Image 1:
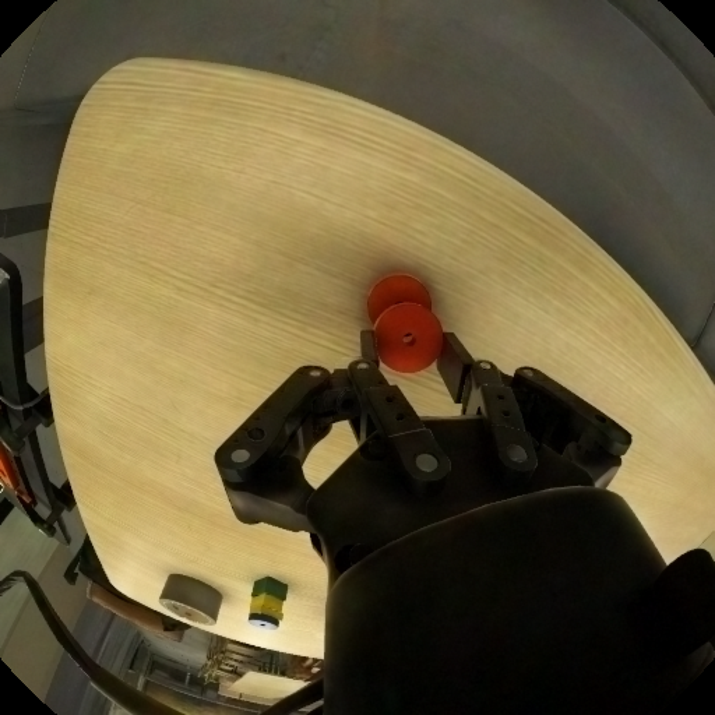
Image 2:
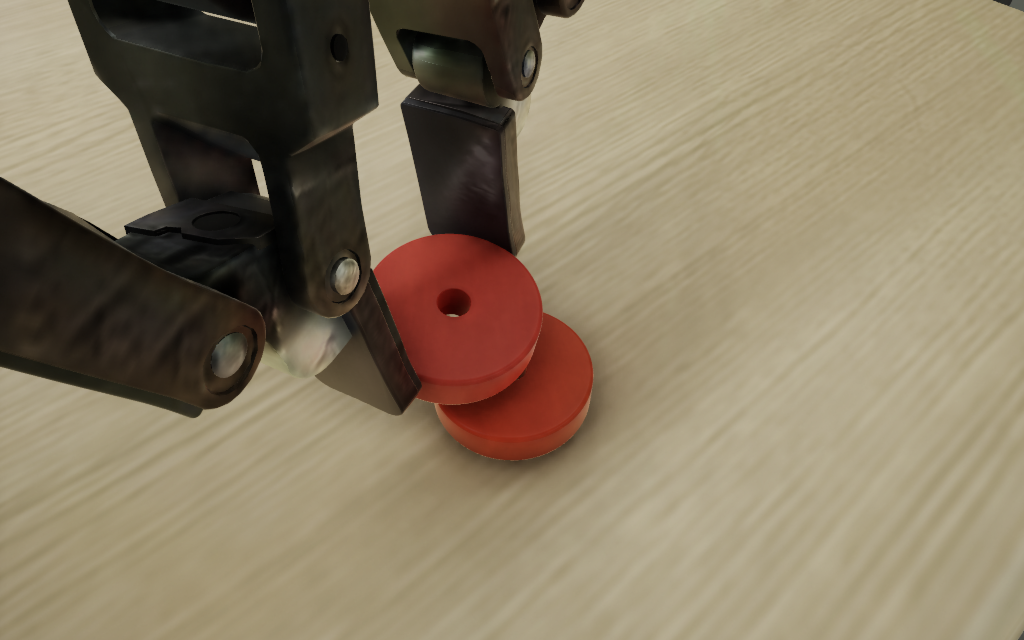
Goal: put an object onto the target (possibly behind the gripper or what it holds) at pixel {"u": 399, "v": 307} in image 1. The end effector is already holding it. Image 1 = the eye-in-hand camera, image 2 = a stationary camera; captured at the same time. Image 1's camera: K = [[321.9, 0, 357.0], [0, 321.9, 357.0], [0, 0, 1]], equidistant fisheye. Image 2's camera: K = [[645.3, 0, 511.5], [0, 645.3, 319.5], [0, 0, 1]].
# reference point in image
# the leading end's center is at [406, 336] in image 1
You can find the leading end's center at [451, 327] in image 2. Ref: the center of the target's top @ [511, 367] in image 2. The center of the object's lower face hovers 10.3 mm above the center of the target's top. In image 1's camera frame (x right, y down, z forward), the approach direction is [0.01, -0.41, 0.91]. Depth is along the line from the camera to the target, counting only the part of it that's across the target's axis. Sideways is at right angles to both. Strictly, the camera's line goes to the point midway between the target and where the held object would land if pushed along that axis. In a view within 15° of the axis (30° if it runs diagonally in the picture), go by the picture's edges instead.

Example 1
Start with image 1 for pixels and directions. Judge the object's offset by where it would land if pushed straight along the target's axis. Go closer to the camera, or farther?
Closer.

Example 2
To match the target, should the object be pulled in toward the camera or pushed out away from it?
Pulled in

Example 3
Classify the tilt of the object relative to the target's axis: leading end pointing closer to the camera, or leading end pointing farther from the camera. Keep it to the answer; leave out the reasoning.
Farther

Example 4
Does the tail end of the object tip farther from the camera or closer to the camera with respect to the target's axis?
Closer

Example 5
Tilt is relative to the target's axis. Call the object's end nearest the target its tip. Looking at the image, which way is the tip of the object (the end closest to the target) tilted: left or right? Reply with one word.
left

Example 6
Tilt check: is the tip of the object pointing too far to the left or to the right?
left
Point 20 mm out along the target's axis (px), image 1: [404, 318]
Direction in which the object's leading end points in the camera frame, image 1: [-0.02, -0.25, 0.97]
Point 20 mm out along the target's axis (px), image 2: [511, 309]
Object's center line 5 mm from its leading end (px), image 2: [452, 315]
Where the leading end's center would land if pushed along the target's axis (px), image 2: [455, 355]
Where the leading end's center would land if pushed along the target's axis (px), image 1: [404, 329]

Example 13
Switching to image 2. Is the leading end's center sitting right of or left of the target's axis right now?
Left

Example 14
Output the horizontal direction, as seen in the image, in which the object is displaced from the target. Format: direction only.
left
